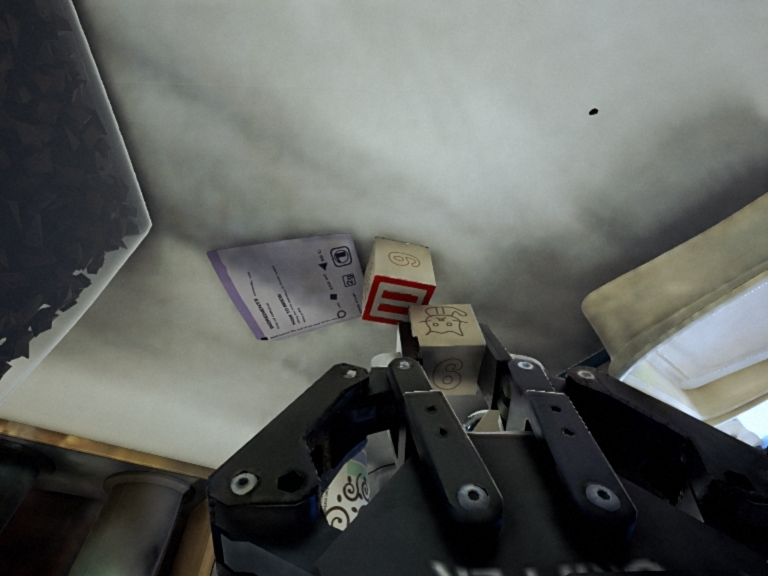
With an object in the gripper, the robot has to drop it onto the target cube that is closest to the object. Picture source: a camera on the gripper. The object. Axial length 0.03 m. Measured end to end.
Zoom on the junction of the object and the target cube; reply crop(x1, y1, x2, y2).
crop(320, 200, 580, 460)
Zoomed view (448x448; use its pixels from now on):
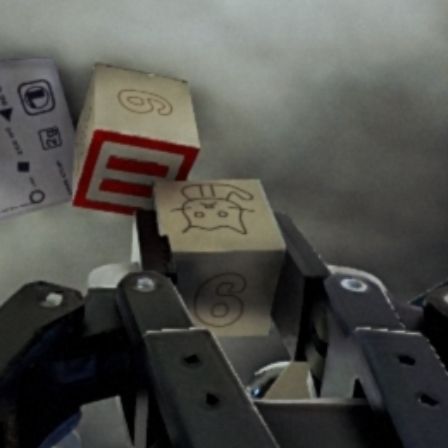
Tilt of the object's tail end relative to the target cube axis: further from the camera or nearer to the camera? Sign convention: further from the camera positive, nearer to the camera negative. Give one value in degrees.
-10
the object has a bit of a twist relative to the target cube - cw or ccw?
ccw
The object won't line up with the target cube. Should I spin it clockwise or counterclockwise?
Spin it 15° clockwise.
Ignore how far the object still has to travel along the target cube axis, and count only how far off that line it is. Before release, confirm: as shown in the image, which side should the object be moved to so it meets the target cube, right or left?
Left
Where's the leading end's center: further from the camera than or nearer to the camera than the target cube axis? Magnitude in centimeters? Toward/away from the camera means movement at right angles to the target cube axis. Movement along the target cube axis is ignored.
Further, 1.77 cm
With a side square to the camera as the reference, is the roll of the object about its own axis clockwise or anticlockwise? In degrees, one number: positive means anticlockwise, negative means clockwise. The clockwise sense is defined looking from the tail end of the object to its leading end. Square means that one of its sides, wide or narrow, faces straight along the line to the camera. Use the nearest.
-14
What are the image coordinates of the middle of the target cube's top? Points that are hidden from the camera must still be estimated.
x=133, y=179
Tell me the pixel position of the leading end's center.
x=202, y=221
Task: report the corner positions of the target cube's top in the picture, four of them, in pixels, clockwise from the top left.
x=94, y=128, x=201, y=148, x=167, y=222, x=70, y=207
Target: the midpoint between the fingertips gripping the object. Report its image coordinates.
x=205, y=244
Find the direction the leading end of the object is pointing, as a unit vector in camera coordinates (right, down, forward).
[-0.02, -0.52, 0.85]
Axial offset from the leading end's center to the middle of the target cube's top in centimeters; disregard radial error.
0.26 cm
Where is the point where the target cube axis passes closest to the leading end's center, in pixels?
x=134, y=185
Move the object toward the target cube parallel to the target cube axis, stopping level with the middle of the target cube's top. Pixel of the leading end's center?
x=200, y=215
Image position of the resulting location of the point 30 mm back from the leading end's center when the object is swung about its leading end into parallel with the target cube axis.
x=217, y=310
